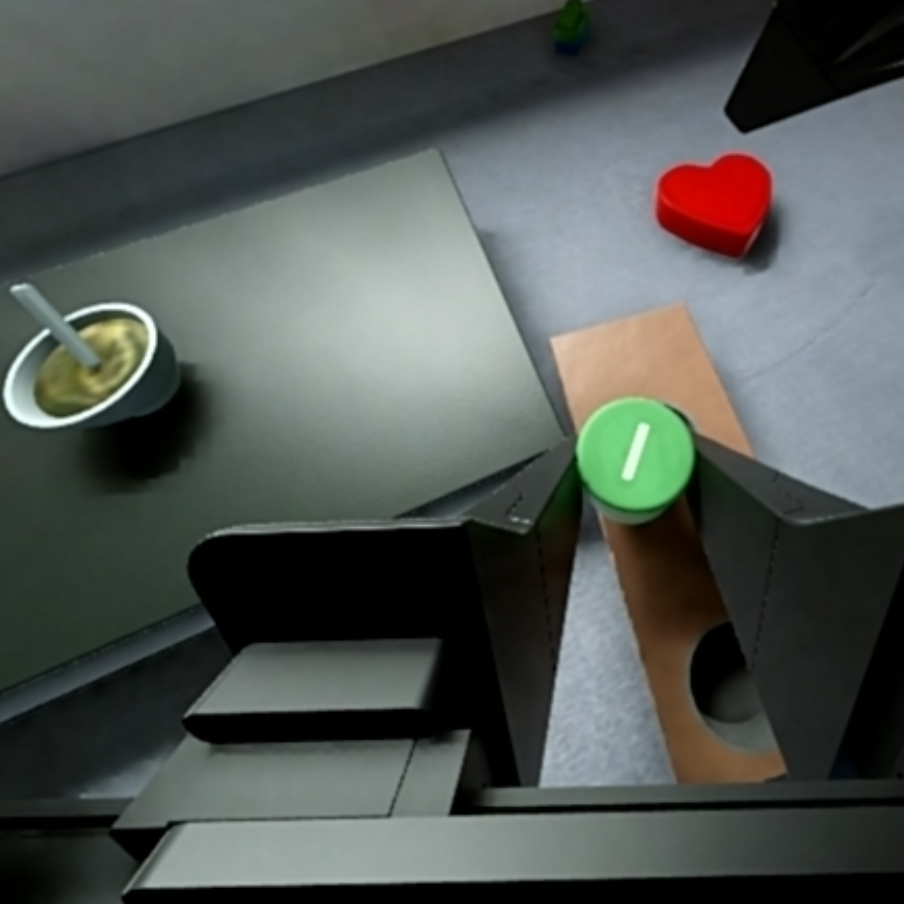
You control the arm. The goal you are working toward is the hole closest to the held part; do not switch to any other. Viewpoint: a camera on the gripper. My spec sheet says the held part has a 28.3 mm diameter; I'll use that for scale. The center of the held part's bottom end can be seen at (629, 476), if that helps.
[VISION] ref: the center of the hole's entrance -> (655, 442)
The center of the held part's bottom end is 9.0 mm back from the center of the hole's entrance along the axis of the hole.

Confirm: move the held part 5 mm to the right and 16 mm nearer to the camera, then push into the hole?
Not yet. That move goes the wrong way. Shift the held part 5 mm to the right and 16 mm further from the camera. Then push it straight in.
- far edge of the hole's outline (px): (667, 405)
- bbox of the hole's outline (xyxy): [613, 403, 699, 485]
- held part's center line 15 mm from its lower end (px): (632, 464)
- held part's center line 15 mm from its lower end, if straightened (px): (632, 463)
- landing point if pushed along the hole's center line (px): (628, 482)
